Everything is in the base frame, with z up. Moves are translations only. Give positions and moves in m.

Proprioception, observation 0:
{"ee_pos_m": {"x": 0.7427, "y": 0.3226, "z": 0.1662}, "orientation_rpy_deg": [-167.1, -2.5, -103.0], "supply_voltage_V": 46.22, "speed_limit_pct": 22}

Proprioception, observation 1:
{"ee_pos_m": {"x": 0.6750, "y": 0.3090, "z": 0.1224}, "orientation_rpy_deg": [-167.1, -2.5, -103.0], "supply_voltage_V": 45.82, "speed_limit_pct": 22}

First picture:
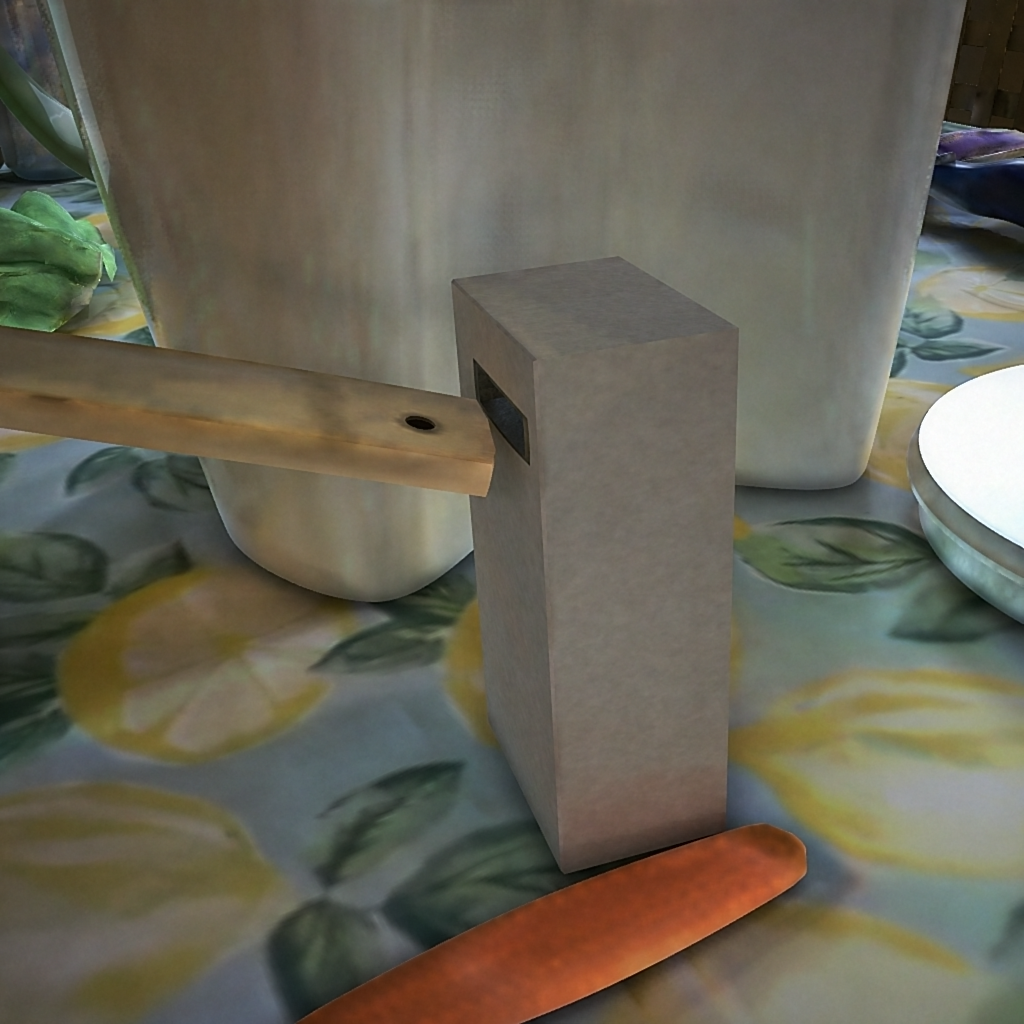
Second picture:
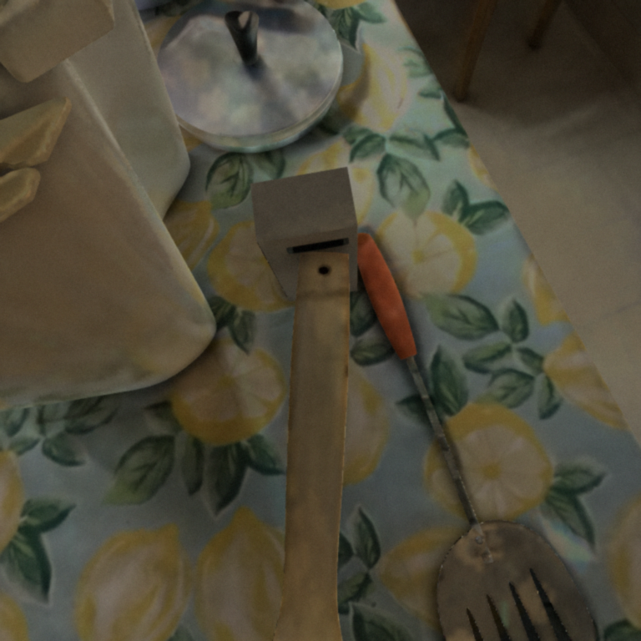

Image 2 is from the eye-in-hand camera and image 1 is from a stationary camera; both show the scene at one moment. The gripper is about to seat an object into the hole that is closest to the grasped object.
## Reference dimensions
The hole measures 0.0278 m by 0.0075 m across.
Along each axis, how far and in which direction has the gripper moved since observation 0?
{"x": -0.0677, "y": -0.0136, "z": -0.0438}

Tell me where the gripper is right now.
{"x": 0.6750, "y": 0.3090, "z": 0.1224}
